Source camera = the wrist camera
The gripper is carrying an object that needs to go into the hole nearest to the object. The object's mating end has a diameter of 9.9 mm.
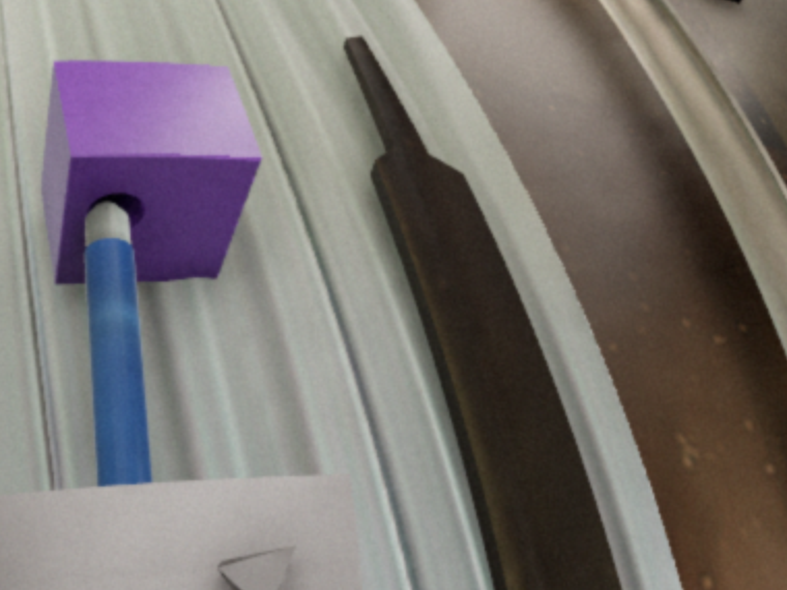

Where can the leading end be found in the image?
[106, 209]
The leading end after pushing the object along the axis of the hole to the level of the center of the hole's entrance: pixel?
[104, 201]
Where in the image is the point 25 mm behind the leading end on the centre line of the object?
[112, 303]
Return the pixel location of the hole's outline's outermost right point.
[145, 207]
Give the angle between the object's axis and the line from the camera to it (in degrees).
50
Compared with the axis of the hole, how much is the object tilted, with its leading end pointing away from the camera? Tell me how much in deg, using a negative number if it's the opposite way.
-3
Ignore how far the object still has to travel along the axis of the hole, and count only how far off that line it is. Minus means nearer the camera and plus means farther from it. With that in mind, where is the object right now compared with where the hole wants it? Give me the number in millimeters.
-5 mm
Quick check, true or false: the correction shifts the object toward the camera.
False
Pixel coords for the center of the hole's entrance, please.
[115, 213]
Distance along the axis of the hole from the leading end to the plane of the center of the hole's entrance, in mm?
3 mm
